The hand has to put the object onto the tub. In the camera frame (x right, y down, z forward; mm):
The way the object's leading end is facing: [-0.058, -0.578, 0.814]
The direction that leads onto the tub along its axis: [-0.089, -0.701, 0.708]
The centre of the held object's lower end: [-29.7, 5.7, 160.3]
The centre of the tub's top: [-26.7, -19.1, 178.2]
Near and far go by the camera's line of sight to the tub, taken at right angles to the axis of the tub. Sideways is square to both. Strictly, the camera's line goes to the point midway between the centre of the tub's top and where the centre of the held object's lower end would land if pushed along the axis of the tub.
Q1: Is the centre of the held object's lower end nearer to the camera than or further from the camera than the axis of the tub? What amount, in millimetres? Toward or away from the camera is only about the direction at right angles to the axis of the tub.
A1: 5.8 mm further
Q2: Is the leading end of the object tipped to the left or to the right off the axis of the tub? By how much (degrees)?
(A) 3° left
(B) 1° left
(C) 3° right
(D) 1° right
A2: C
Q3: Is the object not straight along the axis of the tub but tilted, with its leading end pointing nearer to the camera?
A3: no
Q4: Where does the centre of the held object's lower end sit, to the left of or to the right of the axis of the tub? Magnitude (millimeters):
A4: 4.9 mm left
